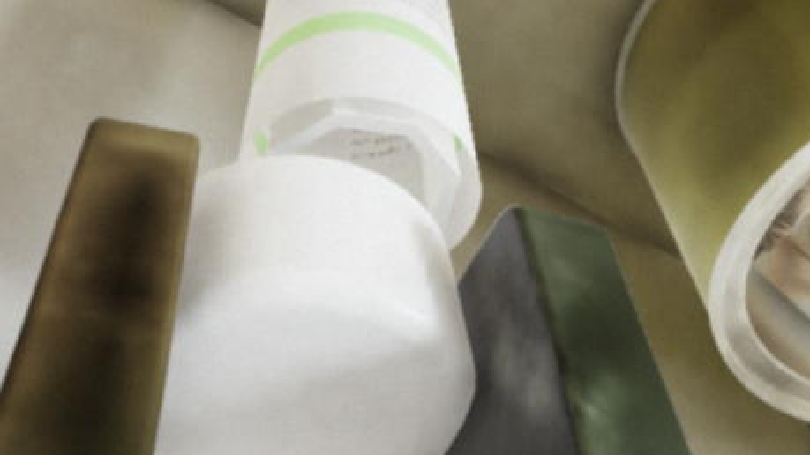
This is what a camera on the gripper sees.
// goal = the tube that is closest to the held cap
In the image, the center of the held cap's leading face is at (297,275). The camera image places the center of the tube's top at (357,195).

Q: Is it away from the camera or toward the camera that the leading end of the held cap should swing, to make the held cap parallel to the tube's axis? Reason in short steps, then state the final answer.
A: If it were straight, the held cap would be seen about 46° from end-on
It's seen about 42° from end-on
Its tail end leans 46 - 42 = 4° toward the camera, so its leading end points away from the camera
=> toward
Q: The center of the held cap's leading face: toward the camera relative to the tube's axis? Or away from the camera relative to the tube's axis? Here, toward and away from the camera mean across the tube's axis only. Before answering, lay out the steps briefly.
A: Leading end at (297,275), tube at (357,195)
Gap along the axis ≈ 14.3 mm
Pushed straight on, it lands at (303,164)
Its miss has a component of 29.5 px toward the camera
Scale that way ≈ 8.11 px/mm
Offset = 29.5 / 8.11 = 3.6 mm
=> toward
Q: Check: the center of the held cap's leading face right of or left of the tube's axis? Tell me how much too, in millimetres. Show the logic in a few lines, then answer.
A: Leading end at (297,275), tube at (357,195)
Gap along the axis ≈ 14.3 mm
Pushed straight on, it lands at (303,164)
Its miss has a component of 53.9 px left
Scale that way ≈ 10.52 px/mm
Offset = 53.9 / 10.52 = 5.1 mm
=> left, 5.1 mm
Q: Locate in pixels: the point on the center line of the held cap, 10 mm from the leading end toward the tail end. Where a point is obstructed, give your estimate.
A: (298,371)
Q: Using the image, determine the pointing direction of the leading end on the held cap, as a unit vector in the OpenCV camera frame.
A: [0.01, -0.55, 0.84]
